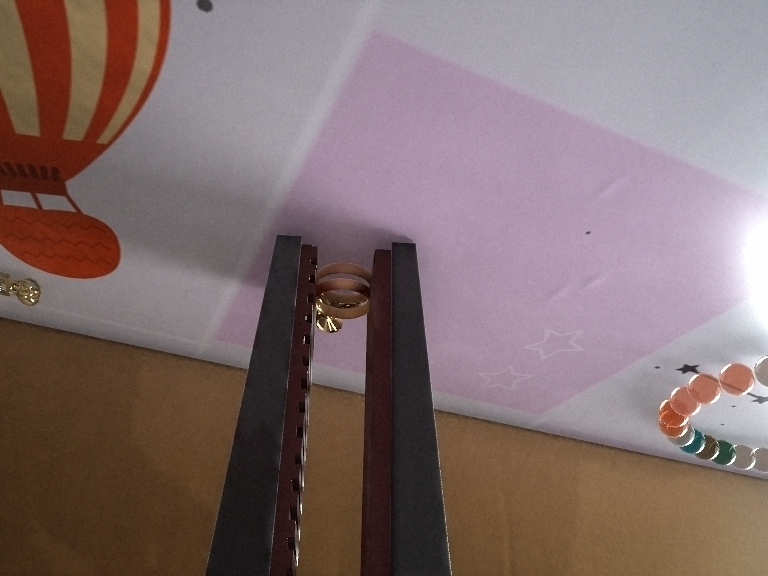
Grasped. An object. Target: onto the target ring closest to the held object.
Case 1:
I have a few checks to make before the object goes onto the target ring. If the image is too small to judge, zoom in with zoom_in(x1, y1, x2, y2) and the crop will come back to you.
zoom_in(310, 240, 420, 350)
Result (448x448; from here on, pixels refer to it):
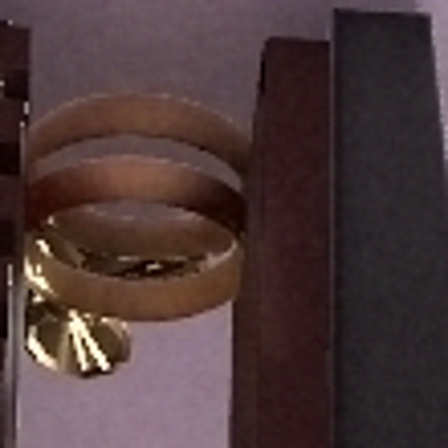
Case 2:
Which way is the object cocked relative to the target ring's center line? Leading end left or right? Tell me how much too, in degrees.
Left, 1°
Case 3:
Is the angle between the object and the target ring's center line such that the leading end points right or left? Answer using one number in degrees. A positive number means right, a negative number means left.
-1
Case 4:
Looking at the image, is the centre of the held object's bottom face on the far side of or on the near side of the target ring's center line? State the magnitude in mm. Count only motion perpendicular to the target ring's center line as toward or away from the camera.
Far side, 0.3 mm
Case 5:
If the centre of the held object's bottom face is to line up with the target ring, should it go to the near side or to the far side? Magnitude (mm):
Near side, 0.3 mm
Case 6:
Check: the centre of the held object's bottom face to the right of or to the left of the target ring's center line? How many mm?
Left, 0.8 mm
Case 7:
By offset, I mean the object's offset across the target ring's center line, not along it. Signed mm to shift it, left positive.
-0.8 mm
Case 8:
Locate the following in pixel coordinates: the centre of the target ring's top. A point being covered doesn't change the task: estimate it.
x=145, y=201
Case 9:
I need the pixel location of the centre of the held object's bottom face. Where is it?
x=128, y=223
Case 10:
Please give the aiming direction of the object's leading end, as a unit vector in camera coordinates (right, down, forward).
[0.01, -0.84, 0.54]
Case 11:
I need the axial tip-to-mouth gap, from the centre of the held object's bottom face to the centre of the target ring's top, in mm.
1.2 mm
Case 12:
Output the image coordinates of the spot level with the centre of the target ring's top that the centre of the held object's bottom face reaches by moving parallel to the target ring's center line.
x=129, y=202
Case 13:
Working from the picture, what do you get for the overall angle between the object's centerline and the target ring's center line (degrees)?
1°
